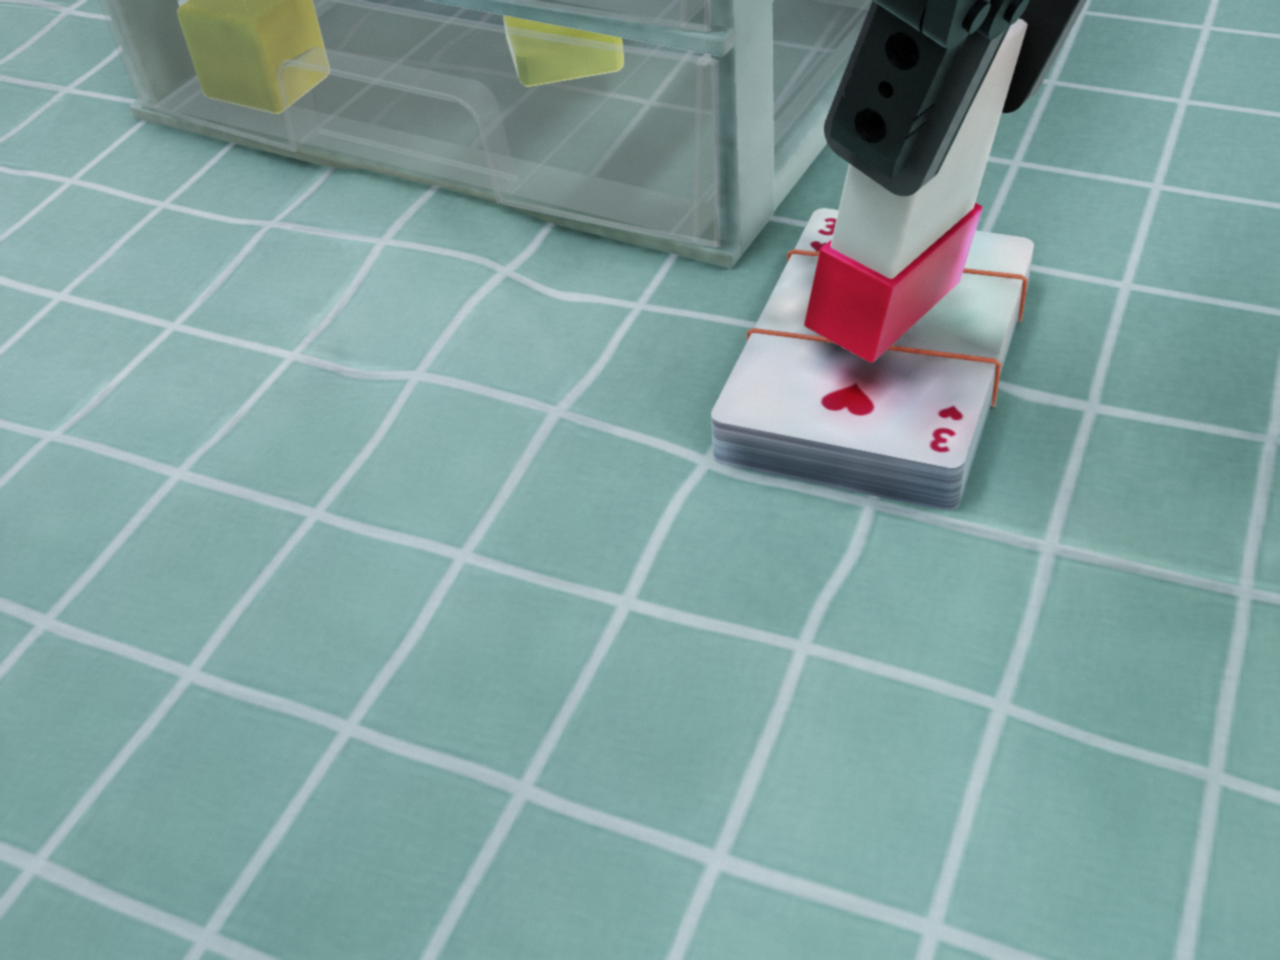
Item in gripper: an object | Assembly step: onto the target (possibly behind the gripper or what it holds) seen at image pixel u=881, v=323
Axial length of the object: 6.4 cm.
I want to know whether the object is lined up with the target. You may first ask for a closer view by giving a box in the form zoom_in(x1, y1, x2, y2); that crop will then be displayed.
zoom_in(510, 20, 1210, 720)
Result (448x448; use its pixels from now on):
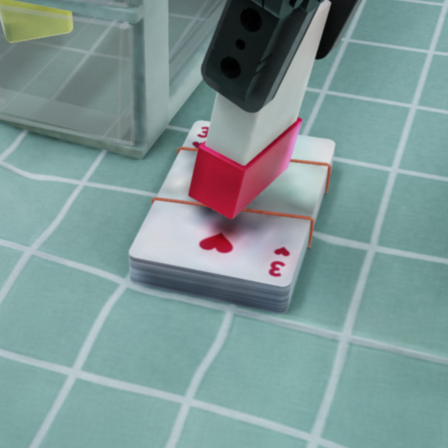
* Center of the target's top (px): (237, 194)
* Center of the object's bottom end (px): (238, 181)
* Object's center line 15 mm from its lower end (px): (248, 146)
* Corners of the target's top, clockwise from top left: (192, 118), (338, 140), (293, 289), (124, 255)
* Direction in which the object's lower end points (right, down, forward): [-0.08, 0.68, 0.73]
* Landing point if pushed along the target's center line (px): (237, 215)
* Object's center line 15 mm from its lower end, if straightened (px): (241, 145)
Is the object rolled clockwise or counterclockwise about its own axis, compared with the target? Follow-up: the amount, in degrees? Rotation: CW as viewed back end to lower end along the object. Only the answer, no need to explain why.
17.8° clockwise
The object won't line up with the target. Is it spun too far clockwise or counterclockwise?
It's spun 17.8° too far clockwise.
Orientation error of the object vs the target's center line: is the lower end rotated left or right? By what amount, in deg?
8.9° left
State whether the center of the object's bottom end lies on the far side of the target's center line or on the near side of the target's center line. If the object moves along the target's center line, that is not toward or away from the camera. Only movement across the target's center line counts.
Near side
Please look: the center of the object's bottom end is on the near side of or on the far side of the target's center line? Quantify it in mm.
12 mm to the near side
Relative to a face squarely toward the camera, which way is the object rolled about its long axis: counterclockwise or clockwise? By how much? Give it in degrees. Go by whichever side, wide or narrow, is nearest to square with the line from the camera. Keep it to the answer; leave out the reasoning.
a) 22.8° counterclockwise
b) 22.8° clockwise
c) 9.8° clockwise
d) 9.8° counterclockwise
b
